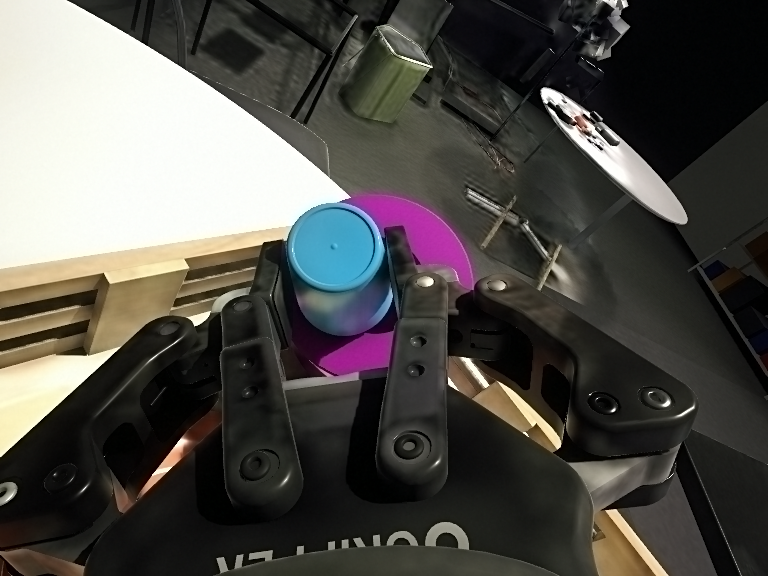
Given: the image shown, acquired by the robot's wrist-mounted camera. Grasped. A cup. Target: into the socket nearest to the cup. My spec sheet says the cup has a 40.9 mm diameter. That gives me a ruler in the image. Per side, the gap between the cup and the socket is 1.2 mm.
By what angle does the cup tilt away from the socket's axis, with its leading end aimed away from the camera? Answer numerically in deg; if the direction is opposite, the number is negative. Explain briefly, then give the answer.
If it were straight, the cup would be seen about 16° from end-on
It's seen about 15° from end-on
Its back end leans 16 - 15 = 1° nearer to the camera, so its leading end points further from the camera
=> 1
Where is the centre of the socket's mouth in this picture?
[375, 283]
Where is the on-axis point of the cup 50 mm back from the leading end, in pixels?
[334, 249]
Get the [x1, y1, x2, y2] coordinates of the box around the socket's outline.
[325, 236, 425, 333]
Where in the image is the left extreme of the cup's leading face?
[296, 292]
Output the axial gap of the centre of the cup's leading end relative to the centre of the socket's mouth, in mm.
3.3 mm
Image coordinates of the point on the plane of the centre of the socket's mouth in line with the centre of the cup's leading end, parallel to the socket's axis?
[345, 290]
